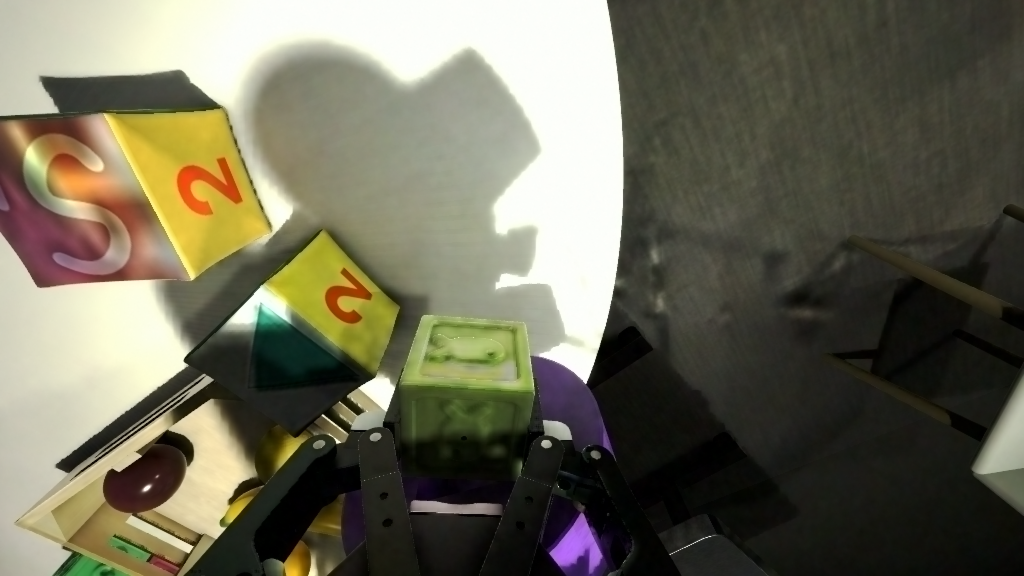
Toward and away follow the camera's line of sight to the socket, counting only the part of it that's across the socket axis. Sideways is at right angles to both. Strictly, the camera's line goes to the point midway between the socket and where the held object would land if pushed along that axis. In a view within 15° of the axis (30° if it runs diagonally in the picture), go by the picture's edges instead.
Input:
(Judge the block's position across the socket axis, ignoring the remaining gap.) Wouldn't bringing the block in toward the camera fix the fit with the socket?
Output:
No
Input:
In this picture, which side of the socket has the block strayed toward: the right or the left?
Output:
It has strayed toward the right.
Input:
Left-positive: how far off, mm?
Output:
-1 mm
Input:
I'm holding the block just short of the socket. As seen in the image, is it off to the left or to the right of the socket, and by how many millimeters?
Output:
To the right, 1 mm
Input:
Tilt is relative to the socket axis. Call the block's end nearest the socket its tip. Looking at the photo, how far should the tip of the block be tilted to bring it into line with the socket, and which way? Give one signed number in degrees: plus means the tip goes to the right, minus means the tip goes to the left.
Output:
23°
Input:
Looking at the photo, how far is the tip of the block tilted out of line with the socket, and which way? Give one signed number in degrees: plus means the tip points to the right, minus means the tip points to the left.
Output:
-23°
